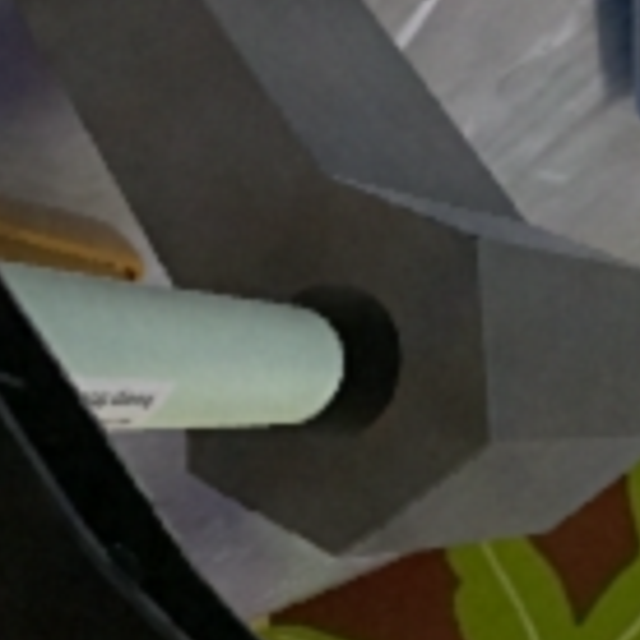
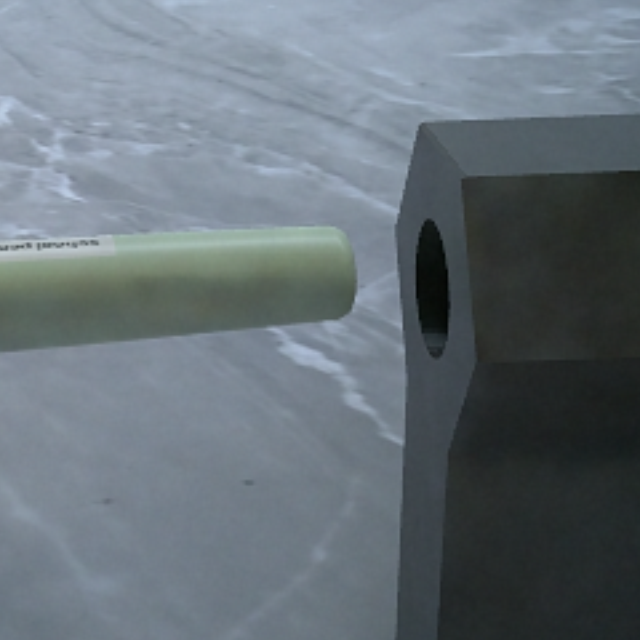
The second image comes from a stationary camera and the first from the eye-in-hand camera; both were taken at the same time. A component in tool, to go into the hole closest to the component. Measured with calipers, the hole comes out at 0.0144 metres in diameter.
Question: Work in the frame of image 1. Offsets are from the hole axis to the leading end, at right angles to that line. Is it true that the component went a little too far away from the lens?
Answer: No
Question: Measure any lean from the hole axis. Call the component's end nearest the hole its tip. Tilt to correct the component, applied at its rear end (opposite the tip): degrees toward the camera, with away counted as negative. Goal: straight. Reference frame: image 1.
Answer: 2.9°
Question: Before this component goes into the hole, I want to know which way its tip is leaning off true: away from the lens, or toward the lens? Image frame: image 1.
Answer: Toward the lens
